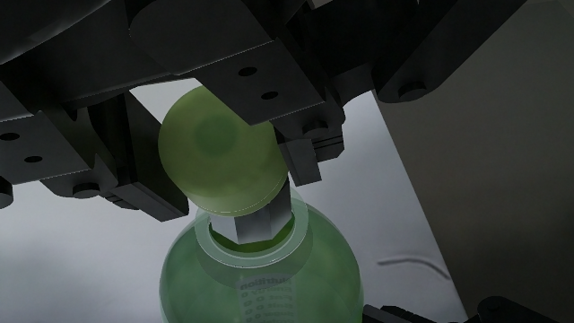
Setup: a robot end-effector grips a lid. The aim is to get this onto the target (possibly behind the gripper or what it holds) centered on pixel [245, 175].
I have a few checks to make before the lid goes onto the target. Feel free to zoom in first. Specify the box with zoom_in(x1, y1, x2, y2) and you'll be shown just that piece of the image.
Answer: zoom_in(140, 80, 340, 280)
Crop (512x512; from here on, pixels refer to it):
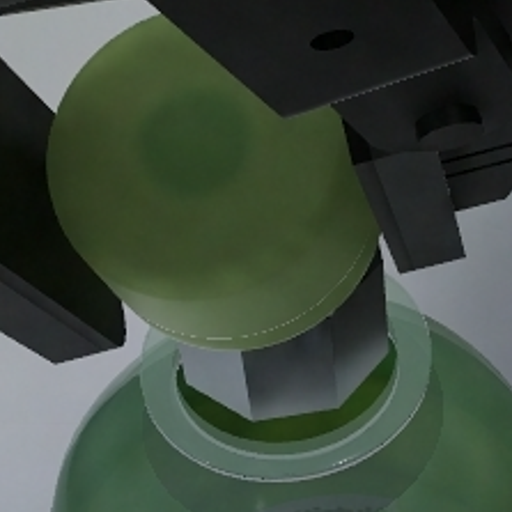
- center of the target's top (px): [270, 244]
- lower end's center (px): [239, 208]
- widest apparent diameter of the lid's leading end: 294 px
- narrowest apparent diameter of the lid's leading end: 268 px
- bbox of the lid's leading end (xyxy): [98, 74, 383, 350]
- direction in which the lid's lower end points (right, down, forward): [0.15, 0.33, 0.93]
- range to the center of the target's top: 17.3 cm
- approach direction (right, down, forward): [0.05, 0.70, 0.72]
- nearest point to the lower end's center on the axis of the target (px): [263, 188]
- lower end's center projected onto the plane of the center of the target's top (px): [248, 264]
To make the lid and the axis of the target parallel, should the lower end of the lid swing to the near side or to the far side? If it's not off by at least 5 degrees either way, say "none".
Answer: near side
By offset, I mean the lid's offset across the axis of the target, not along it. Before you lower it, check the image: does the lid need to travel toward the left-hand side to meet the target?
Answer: No
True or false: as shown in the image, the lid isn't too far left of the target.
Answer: False
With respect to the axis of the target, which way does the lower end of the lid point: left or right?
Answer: right
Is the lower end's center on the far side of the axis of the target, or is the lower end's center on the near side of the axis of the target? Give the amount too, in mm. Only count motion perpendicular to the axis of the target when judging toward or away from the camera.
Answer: 2.4 mm to the near side
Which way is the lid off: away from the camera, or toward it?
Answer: toward
